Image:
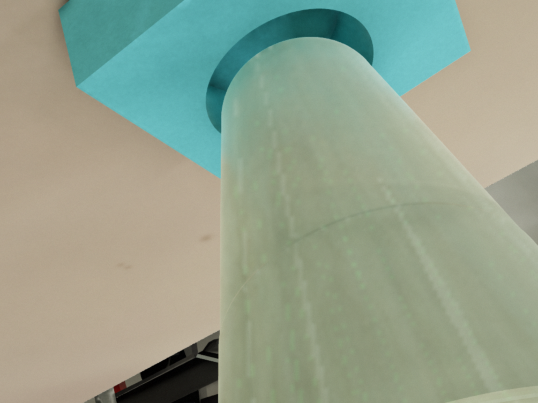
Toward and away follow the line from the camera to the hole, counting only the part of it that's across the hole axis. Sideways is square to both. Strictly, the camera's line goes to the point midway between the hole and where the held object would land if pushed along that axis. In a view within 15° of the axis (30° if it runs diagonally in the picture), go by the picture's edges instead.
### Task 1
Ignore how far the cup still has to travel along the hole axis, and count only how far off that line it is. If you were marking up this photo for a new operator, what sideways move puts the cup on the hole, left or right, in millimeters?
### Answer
Right, 1.6 mm
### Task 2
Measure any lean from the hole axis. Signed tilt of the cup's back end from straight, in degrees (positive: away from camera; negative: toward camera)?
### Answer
-22°
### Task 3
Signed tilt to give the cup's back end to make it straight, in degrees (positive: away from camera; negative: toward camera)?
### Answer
+22°
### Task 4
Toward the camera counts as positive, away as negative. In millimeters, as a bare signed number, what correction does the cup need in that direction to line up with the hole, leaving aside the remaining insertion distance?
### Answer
3.7
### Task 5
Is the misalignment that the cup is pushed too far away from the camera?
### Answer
Yes
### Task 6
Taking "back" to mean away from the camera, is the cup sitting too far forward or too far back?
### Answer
too far back
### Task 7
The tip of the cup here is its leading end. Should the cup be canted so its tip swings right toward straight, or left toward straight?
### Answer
Left
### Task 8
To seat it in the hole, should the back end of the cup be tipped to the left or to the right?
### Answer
right
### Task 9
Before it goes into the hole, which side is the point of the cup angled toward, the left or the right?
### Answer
It's angled toward the right.
